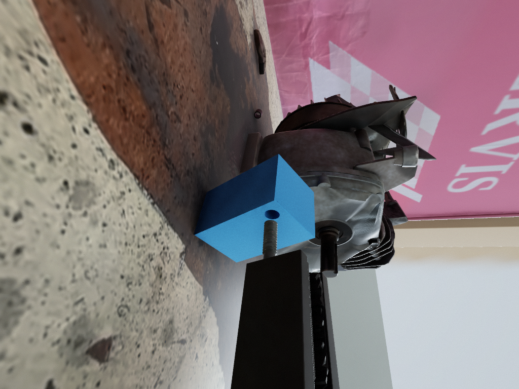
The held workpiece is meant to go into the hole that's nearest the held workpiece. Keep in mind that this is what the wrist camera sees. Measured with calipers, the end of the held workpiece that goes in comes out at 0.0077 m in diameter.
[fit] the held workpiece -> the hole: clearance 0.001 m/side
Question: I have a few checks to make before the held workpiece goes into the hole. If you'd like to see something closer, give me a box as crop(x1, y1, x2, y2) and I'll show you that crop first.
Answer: crop(220, 160, 320, 260)
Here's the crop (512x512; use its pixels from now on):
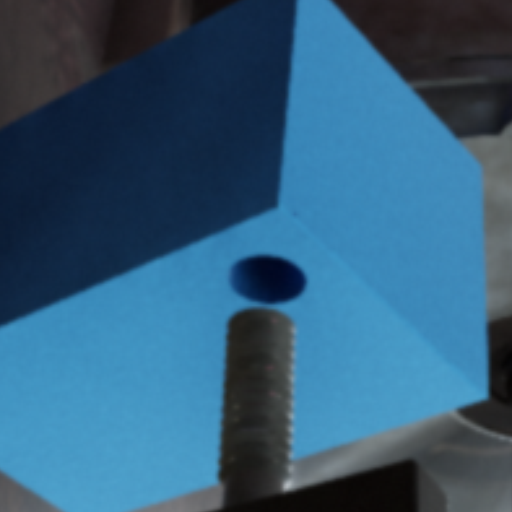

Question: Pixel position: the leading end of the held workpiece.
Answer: (261, 328)

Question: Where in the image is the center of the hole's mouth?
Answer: (266, 280)

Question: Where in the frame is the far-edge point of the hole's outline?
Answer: (264, 303)

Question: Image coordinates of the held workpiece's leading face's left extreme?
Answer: (226, 326)

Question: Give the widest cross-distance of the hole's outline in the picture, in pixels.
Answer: 79 px

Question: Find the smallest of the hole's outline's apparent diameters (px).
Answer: 48 px

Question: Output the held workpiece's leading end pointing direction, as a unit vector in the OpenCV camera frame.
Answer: [0.06, -0.74, 0.67]

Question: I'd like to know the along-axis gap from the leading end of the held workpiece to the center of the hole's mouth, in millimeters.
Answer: 14 mm

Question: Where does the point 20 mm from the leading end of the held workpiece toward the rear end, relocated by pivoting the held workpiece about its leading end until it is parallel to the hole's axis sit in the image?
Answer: (245, 485)

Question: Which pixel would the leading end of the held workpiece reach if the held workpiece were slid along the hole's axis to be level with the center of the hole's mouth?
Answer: (270, 235)

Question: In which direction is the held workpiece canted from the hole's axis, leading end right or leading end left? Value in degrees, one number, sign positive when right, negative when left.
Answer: -2

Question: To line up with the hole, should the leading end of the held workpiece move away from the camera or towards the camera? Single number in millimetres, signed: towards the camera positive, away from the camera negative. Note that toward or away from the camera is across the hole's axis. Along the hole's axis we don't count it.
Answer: -9

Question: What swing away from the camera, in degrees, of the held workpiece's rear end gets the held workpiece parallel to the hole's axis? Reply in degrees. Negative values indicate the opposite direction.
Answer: 1

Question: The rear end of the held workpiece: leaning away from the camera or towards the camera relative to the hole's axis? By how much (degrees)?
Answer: Towards, 1°
